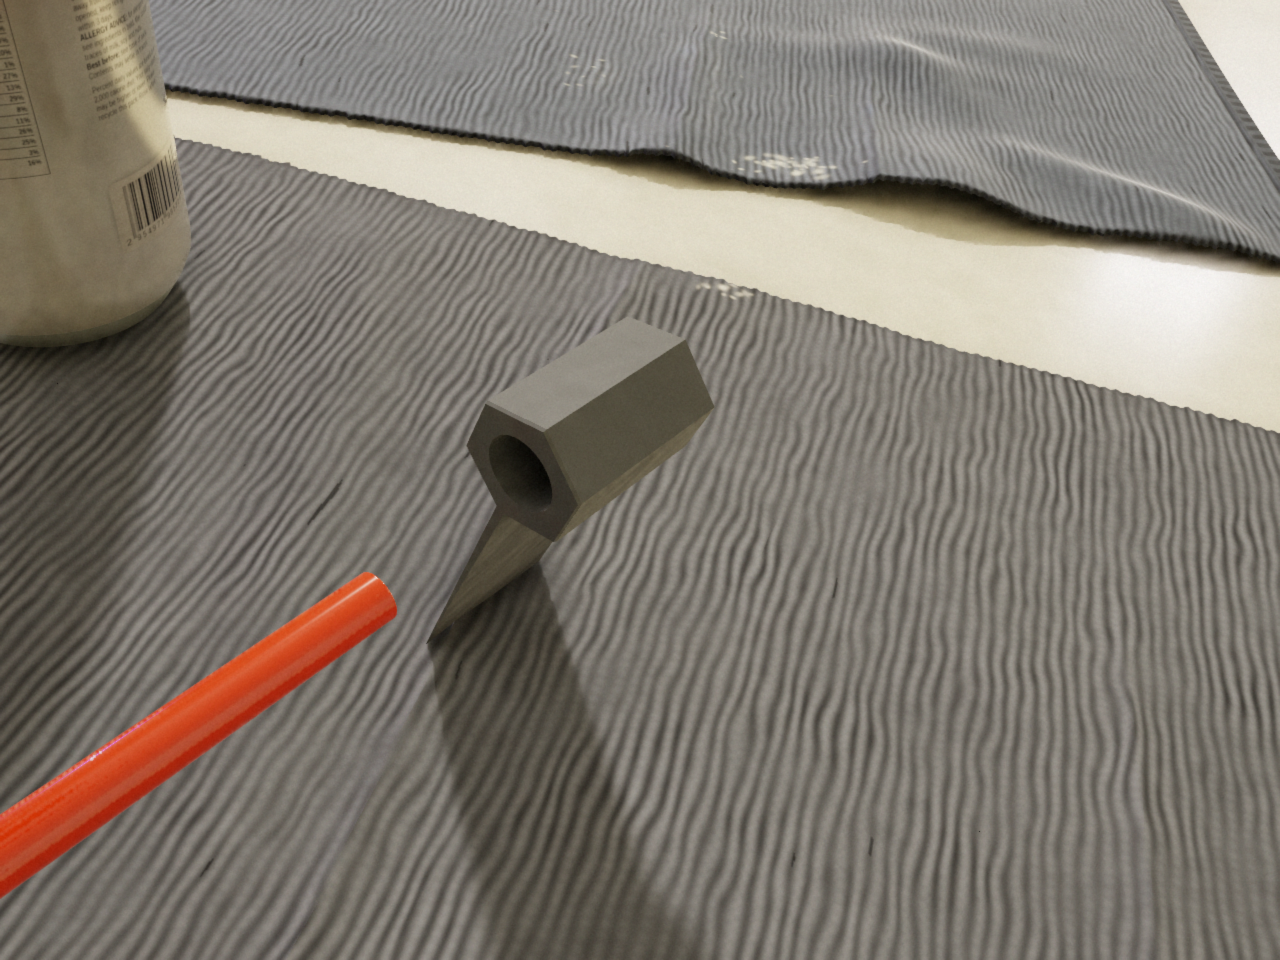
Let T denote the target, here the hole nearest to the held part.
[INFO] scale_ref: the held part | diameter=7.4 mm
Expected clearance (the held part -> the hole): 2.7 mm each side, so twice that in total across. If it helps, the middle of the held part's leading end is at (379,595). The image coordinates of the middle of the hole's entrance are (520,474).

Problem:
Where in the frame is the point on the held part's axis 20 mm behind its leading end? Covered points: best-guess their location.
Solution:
(252,682)

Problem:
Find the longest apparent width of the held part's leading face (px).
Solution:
55 px

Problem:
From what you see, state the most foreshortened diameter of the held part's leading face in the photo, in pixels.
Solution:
23 px

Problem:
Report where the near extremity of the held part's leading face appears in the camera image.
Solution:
(388,588)

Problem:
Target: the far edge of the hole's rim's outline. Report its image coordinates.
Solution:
(501,487)

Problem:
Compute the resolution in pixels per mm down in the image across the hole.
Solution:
6.9

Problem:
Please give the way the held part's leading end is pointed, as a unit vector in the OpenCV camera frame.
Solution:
[0.64, -0.47, 0.61]

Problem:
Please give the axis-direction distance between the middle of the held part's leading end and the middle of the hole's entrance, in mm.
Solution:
26.9 mm

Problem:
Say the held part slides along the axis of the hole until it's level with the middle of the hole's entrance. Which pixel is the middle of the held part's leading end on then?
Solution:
(521,497)

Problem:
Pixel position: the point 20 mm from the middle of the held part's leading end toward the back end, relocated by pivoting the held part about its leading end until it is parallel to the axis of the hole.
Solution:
(252,682)

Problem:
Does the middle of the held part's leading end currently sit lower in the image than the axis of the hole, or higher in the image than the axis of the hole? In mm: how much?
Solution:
lower, 2.9 mm

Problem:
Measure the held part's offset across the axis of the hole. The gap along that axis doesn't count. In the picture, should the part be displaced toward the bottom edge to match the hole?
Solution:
No

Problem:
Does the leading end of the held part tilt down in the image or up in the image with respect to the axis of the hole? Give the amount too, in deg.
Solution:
0°

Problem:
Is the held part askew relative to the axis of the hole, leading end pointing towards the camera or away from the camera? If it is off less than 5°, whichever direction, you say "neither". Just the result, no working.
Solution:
neither

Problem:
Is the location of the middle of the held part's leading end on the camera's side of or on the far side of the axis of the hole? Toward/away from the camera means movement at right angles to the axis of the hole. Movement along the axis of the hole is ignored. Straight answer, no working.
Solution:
far side

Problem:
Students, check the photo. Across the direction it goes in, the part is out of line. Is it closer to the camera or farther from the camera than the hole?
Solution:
Farther

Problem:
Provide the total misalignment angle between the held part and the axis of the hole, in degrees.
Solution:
1°
